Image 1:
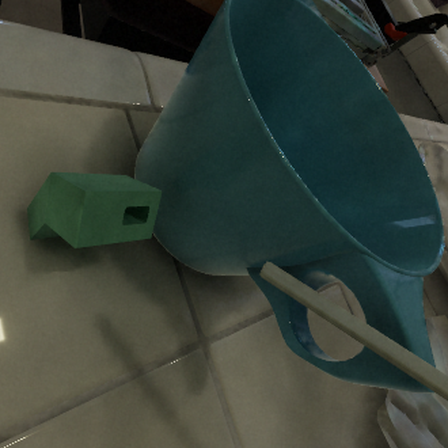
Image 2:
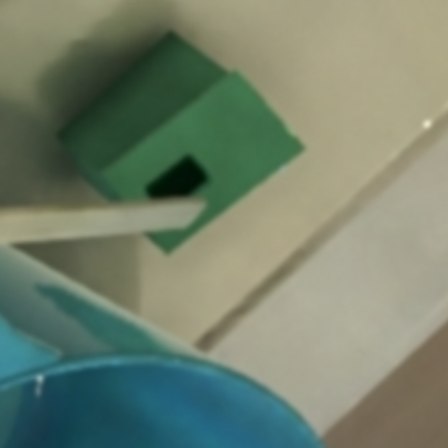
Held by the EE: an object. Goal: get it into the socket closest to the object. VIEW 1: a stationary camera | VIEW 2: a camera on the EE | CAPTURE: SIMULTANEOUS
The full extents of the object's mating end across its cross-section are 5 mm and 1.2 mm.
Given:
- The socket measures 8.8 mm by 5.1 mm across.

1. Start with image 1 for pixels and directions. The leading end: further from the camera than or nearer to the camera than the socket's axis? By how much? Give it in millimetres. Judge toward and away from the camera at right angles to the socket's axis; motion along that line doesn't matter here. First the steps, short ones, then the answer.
Leading end at (263, 267), socket at (136, 215)
Gap along the axis ≈ 34.5 mm
Pushed straight in, it lands at (142, 206)
Its miss has a component of 1.2 px further from the camera
Scale that way ≈ 2.58 px/mm
Offset = 1.2 / 2.58 = 0.5 mm
Answer: 0.5 mm further
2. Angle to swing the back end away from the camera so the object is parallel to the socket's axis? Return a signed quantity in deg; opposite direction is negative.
-26
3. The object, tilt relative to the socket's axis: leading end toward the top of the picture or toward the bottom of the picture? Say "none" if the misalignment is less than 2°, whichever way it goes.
up
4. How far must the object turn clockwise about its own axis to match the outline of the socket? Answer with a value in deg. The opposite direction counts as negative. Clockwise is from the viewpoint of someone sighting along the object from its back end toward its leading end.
9
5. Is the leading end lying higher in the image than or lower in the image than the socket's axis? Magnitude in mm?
2.9 mm higher
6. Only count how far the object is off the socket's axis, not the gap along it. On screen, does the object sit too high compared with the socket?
Yes
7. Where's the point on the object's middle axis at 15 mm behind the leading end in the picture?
(343, 320)
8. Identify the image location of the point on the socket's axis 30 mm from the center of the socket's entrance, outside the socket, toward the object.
(234, 269)
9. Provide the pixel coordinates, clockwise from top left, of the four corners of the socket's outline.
(125, 206), (150, 205), (146, 223), (121, 225)
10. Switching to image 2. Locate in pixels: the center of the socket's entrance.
(178, 184)
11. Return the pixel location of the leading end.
(194, 211)
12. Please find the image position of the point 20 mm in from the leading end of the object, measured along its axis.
(124, 216)
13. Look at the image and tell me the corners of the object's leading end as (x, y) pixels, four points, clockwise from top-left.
(202, 194), (209, 202), (186, 228), (179, 221)
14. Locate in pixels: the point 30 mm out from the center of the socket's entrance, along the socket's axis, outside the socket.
(189, 188)
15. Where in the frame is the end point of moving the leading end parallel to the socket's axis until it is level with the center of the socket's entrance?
(181, 205)
